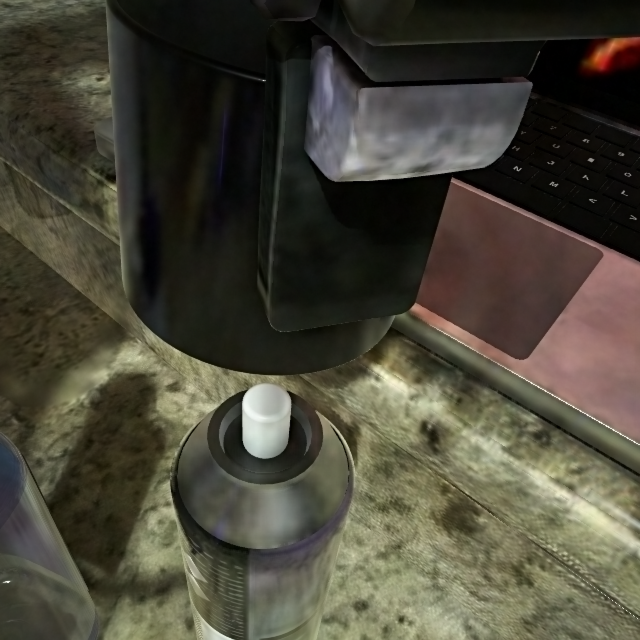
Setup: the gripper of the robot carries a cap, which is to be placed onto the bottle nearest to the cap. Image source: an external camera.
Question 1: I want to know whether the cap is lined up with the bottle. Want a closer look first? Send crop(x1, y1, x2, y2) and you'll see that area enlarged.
crop(80, 210, 470, 600)
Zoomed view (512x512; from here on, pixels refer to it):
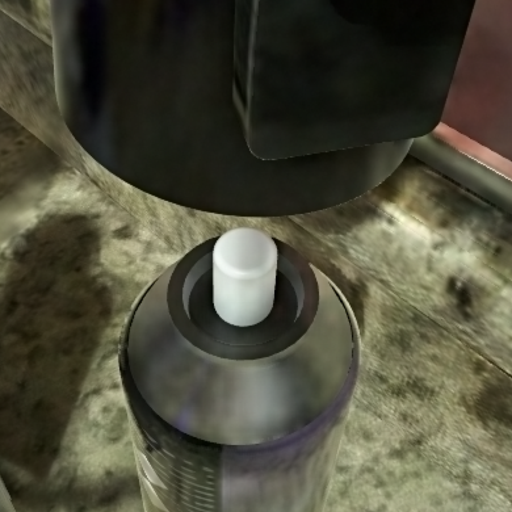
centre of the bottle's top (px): (245, 248)
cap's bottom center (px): (242, 84)
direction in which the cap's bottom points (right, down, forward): [-0.17, 0.73, 0.67]
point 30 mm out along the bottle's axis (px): (250, 132)
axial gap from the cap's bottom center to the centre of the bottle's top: 0.0421 m
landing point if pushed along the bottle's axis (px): (237, 259)
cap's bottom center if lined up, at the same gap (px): (252, 73)
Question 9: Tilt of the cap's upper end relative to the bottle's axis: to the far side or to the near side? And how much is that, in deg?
far side, 2°
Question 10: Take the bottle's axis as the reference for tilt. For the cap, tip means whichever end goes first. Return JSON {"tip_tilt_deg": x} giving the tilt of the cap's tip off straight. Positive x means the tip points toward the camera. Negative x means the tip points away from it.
{"tip_tilt_deg": 2}
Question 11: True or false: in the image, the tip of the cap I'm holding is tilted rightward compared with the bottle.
False
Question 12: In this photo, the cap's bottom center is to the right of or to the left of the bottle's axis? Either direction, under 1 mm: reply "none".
left
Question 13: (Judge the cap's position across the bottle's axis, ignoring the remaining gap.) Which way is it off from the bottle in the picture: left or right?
Left
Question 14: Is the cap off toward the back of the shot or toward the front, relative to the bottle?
Toward the front
